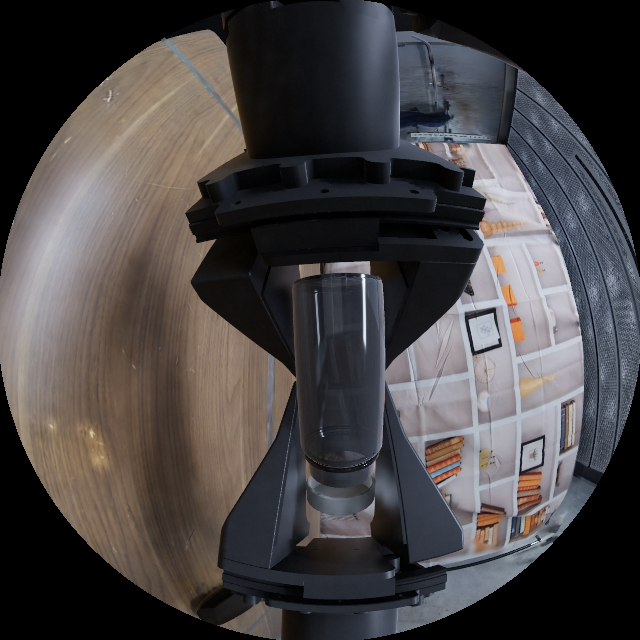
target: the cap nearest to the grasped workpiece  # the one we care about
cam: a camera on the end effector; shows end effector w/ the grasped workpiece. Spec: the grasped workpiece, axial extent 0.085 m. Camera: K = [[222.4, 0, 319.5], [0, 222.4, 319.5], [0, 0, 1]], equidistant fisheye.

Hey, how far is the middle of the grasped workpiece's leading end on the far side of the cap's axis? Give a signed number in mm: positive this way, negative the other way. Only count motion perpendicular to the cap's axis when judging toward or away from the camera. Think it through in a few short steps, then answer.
Leading end at (341, 467), cap at (340, 480)
Gap along the axis ≈ 11.6 mm
Pushed straight in, it lands at (341, 486)
Its miss has a component of 6.4 px nearer to the camera
Scale that way ≈ 0.96 px/mm
Offset = 6.4 / 0.96 = 6.7 mm
=> -6.7
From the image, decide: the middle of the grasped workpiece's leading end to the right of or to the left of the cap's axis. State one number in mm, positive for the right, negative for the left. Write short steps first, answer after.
Leading end at (341, 467), cap at (340, 480)
Gap along the axis ≈ 11.6 mm
Pushed straight in, it lands at (341, 486)
Its miss has a component of 0.8 px to the right
Scale that way ≈ 2.0 px/mm
Offset = 0.8 / 2.0 = 0.4 mm
=> 0.4
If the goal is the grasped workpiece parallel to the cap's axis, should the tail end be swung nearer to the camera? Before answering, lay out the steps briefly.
If it were straight, the grasped workpiece would be seen about 63° from end-on
It's seen about 52° from end-on
Its tail end leans 63 - 52 = 11° nearer to the camera, so its leading end points further from the camera
=> no
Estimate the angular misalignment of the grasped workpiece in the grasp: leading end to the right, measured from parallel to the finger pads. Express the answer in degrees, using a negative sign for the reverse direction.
0
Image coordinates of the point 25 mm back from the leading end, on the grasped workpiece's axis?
(341, 423)
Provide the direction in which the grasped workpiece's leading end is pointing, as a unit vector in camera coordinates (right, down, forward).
[0.04, 1.00, 0.00]
